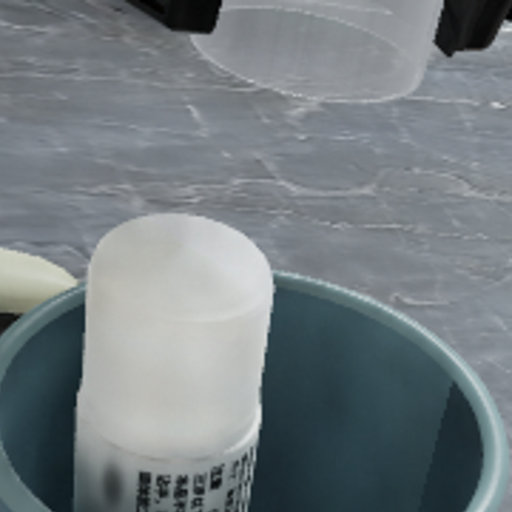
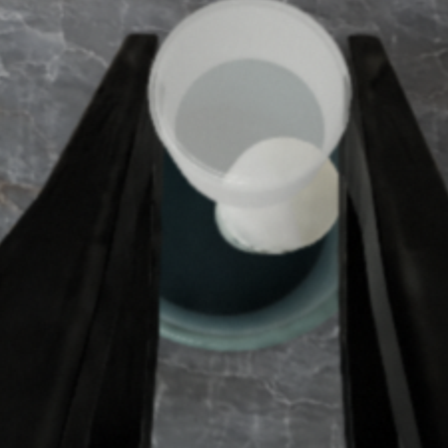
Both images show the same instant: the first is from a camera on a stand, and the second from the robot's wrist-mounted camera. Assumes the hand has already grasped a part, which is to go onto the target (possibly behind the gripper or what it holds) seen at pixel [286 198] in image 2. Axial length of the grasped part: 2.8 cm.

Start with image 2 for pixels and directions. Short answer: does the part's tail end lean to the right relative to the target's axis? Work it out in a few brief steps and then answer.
Leading end at [249, 130]
20 mm back along its center line: [249, 102]
If it were straight, that would be at [259, 103]
The difference has a component of 9.8 px to the left
At about 7.54 px/mm, that's 9.8 / 7.54 = 1.3 mm
Its tail end leans asin(1.3 / 20) = 4° that way, so its leading end points to the right
So: no
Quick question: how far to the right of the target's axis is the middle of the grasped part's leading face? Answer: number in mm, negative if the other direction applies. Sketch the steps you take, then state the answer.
Leading end at [249, 130], target at [286, 198]
Gap along the axis ≈ 27.0 mm
Pushed straight on, it lands at [240, 154]
Its miss has a component of 46.6 px to the left
Scale that way ≈ 5.16 px/mm
Offset = 46.6 / 5.16 = 9.0 mm
So: -9.0
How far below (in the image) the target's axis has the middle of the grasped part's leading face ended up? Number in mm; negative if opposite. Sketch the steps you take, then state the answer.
Leading end at [249, 130], target at [286, 198]
Gap along the axis ≈ 27.0 mm
Pushed straight on, it lands at [240, 154]
Its miss has a component of 43.2 px toward the top of the picture
Scale that way ≈ 4.99 px/mm
Offset = 43.2 / 4.99 = 8.7 mm
So: -8.7
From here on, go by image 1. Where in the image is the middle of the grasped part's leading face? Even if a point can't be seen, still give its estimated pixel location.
[306, 51]
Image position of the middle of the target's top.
[182, 237]
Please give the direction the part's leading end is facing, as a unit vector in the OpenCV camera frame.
[-0.17, 0.77, 0.62]
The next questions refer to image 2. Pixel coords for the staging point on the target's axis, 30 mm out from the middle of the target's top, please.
[308, 182]
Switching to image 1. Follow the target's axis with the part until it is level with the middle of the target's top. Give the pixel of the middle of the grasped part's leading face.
[274, 268]
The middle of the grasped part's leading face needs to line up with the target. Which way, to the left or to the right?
left
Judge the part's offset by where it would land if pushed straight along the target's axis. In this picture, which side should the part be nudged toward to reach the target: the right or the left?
It should be nudged toward the left.
